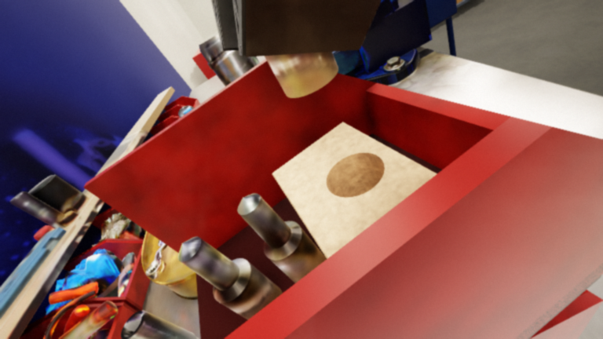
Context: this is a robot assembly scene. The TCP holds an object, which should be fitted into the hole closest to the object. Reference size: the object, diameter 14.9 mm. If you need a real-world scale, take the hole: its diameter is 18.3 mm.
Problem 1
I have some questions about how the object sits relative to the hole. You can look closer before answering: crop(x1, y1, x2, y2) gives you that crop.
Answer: crop(240, 10, 480, 250)
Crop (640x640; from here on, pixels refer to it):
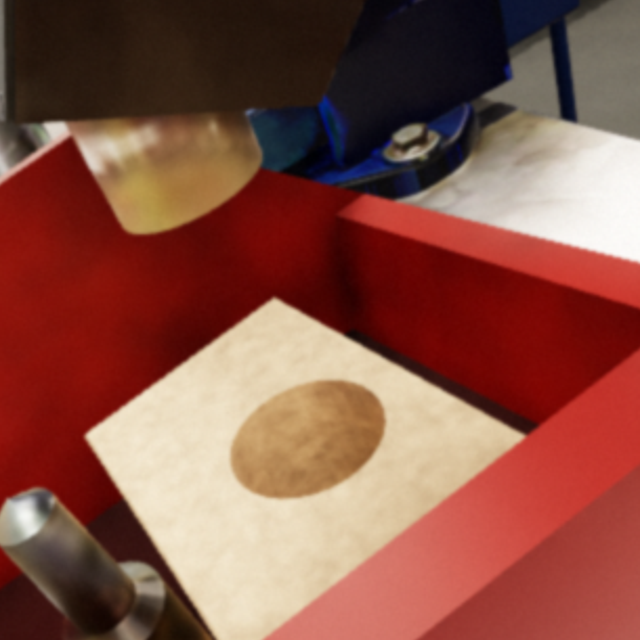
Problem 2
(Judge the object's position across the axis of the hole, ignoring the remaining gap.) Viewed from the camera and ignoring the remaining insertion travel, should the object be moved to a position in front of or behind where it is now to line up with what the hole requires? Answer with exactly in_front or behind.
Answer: in_front
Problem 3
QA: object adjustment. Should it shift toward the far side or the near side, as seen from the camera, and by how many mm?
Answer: Near side, 6 mm
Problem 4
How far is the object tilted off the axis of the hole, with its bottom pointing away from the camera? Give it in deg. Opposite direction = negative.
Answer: 1
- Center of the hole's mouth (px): [304, 435]
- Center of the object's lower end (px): [189, 187]
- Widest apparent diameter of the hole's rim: 164 px
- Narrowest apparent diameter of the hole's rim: 107 px
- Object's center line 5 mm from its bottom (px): [166, 139]
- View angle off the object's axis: 69°
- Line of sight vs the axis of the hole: 48°
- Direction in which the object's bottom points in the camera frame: [0.44, 0.68, 0.59]
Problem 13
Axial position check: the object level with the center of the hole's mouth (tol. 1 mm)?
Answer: No
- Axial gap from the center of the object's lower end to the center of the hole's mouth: 30 mm
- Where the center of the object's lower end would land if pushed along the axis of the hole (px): [295, 402]
